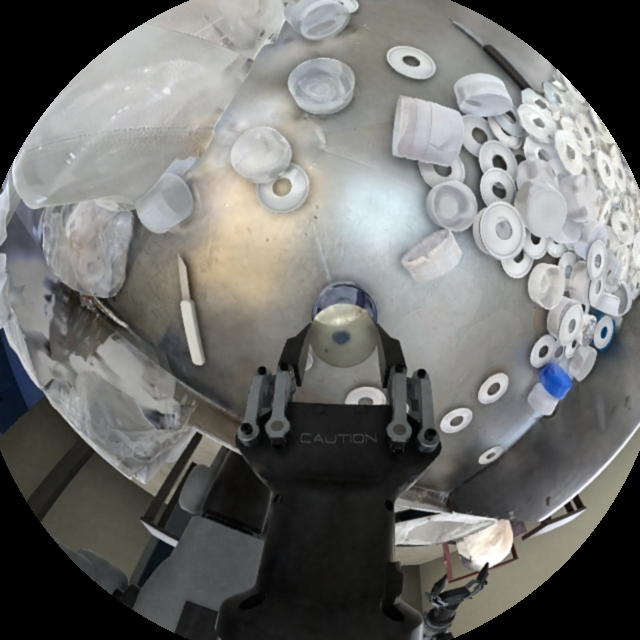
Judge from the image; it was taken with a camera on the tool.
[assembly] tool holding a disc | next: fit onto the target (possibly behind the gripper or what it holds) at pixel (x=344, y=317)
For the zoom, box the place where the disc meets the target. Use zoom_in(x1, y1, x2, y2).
zoom_in(280, 250, 410, 380)
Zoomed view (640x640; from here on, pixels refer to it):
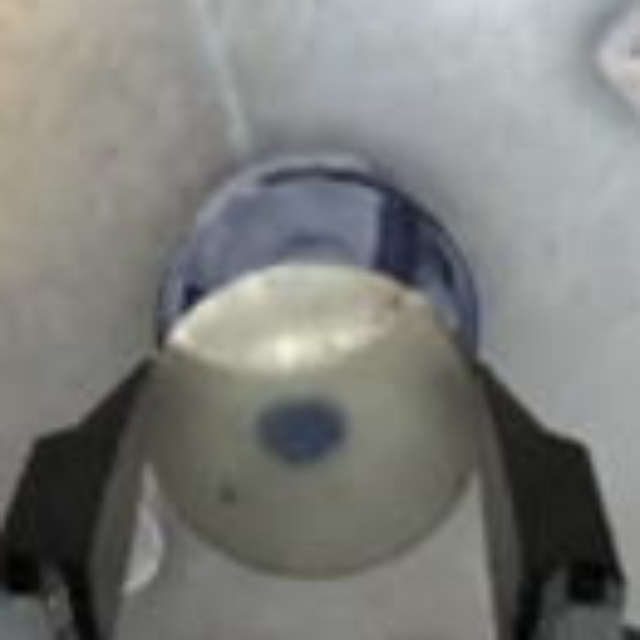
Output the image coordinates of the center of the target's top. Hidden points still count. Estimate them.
[317, 332]
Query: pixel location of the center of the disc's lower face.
[313, 426]
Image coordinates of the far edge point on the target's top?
[314, 479]
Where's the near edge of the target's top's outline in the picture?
[318, 171]
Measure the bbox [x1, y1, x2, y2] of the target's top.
[155, 173, 480, 477]
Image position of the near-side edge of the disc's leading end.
[315, 260]
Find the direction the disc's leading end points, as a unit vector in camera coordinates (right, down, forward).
[0.11, -0.31, 0.95]
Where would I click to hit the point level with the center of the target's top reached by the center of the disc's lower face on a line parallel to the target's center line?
[314, 362]
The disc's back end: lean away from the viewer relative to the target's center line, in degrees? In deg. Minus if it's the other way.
-4
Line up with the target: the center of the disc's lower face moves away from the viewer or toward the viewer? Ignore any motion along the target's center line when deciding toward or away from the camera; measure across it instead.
Toward
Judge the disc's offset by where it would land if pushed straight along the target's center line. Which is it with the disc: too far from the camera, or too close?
Too far from the camera, 6 mm.
